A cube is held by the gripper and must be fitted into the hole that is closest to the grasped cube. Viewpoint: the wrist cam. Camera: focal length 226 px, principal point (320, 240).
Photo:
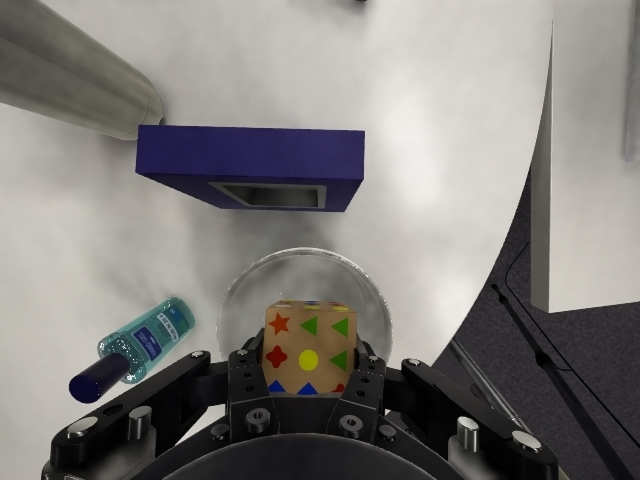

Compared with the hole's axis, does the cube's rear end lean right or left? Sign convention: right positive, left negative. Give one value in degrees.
-0.9
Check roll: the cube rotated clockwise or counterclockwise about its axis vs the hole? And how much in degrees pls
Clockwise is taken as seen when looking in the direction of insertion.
clockwise, 1.9°
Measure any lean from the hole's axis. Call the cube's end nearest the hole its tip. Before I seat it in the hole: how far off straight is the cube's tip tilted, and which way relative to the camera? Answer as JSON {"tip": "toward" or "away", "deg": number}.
{"tip": "away", "deg": 6.8}
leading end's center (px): (311, 303)
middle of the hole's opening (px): (277, 198)
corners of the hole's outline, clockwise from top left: (219, 185), (317, 187), (318, 207), (250, 205)
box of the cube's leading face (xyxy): [265, 298, 356, 309]
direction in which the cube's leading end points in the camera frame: [0.03, -0.99, 0.17]
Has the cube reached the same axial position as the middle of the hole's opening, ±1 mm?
no
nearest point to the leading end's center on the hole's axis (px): (273, 302)
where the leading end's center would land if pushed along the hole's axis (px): (315, 199)
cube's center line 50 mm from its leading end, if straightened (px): (309, 376)
